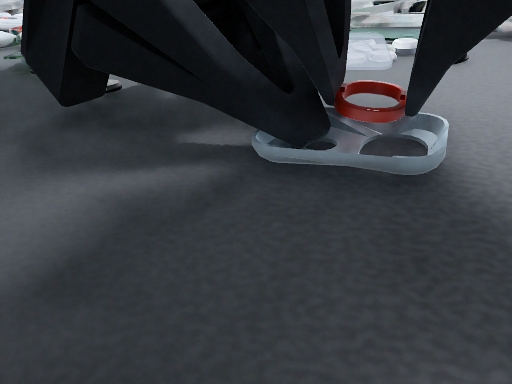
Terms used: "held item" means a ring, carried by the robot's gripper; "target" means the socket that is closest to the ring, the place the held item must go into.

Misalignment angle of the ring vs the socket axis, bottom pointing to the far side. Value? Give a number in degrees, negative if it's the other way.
2

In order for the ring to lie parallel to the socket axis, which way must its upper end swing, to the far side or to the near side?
far side

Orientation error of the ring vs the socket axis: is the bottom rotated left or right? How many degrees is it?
left, 5°

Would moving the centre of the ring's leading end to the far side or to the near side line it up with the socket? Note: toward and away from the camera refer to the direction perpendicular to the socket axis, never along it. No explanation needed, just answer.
near side

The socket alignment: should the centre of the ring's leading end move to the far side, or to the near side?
near side
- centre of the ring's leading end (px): [370, 106]
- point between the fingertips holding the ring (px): [373, 96]
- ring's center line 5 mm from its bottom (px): [373, 90]
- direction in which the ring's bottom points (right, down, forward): [-0.03, 0.87, 0.50]
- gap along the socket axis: 2.5 mm
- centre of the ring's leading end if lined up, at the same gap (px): [350, 121]
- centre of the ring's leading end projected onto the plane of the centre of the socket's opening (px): [370, 114]
